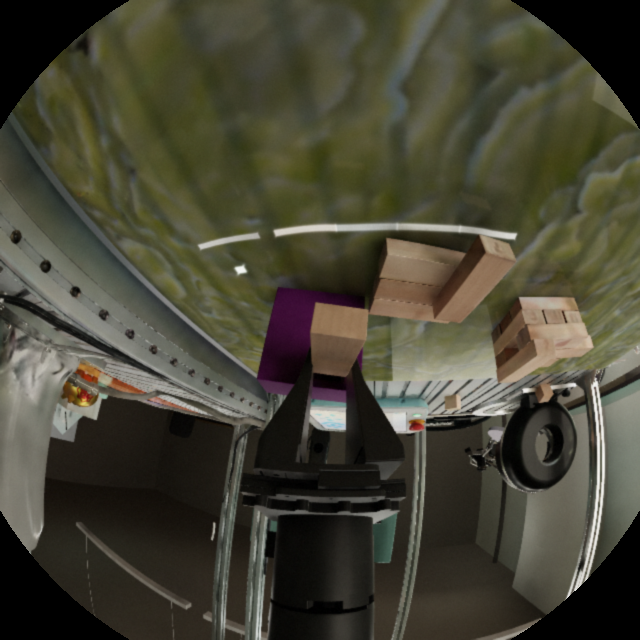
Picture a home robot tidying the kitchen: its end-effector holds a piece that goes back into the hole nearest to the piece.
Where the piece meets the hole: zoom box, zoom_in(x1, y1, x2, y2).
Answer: zoom_in(270, 310, 400, 440)
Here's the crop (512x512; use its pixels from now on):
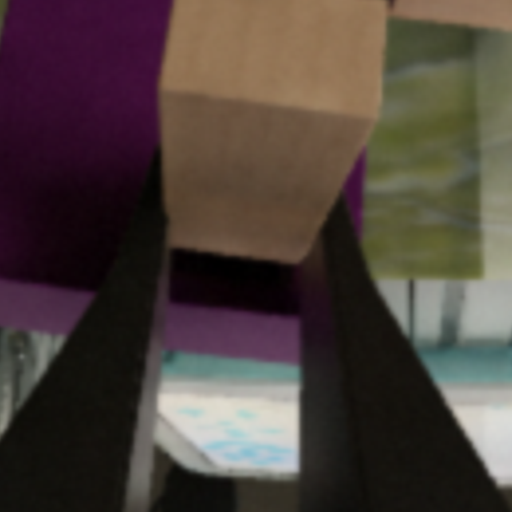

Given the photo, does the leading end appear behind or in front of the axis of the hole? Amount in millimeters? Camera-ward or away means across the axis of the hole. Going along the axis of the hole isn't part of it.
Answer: 0.7 mm behind

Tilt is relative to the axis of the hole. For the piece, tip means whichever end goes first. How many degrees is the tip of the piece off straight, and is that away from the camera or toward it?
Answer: 4°, away from the camera

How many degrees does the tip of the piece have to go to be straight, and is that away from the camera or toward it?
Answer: 4°, toward the camera

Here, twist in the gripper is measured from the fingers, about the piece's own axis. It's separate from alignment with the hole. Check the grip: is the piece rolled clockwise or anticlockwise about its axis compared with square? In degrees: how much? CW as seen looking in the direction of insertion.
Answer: 6 deg clockwise

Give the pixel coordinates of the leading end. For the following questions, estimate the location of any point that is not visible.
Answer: x=238, y=216

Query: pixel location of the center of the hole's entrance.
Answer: x=223, y=230

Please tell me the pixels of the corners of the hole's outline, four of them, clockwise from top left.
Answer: x=157, y=177, x=300, y=194, x=292, y=284, x=145, y=267

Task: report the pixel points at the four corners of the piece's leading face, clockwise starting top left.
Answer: x=177, y=167, x=309, y=186, x=300, y=265, x=165, y=245

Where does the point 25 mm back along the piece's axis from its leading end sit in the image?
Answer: x=247, y=174

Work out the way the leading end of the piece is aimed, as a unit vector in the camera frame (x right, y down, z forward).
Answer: [-0.02, 0.42, 0.91]

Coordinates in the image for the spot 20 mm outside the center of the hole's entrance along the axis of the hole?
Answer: x=230, y=194

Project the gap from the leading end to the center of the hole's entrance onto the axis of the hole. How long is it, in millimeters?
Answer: 7.7 mm

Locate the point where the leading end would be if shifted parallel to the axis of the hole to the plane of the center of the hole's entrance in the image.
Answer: x=235, y=229
